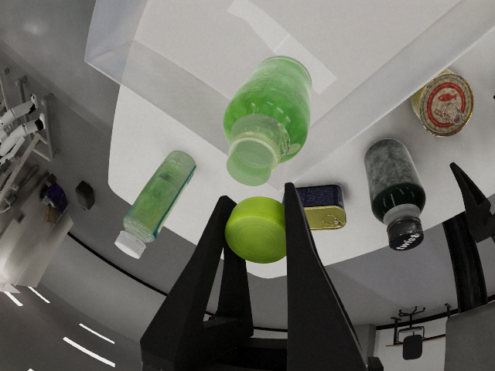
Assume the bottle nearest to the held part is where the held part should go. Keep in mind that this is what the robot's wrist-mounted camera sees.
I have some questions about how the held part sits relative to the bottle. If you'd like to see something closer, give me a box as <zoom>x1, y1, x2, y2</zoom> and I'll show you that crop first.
<zoom>170, 100, 350, 280</zoom>
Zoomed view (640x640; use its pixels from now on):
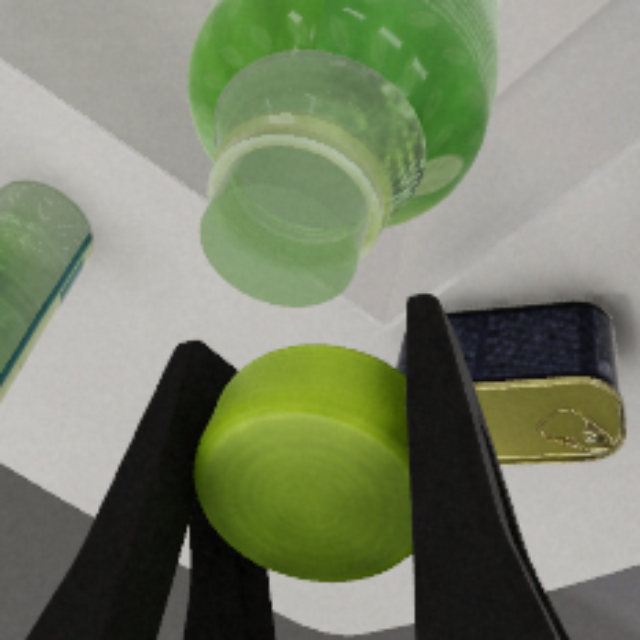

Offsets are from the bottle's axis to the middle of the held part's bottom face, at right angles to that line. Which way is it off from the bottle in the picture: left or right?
Right

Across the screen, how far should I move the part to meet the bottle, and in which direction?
15.4 mm to the left

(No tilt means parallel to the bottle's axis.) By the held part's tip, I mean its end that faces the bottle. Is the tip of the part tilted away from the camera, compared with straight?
Yes

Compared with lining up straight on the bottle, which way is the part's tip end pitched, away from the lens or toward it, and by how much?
Away from the lens, 18°
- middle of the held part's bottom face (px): (327, 444)
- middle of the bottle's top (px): (276, 250)
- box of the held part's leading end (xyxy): [215, 343, 443, 528]
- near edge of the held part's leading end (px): (365, 352)
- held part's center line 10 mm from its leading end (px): (312, 494)
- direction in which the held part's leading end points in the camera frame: [0.24, -0.46, 0.86]
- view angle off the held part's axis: 39 degrees
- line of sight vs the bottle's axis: 45 degrees
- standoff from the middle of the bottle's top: 31.4 mm
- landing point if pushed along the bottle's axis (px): (371, 277)
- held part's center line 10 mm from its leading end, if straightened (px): (309, 510)
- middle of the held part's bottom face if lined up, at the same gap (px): (214, 409)
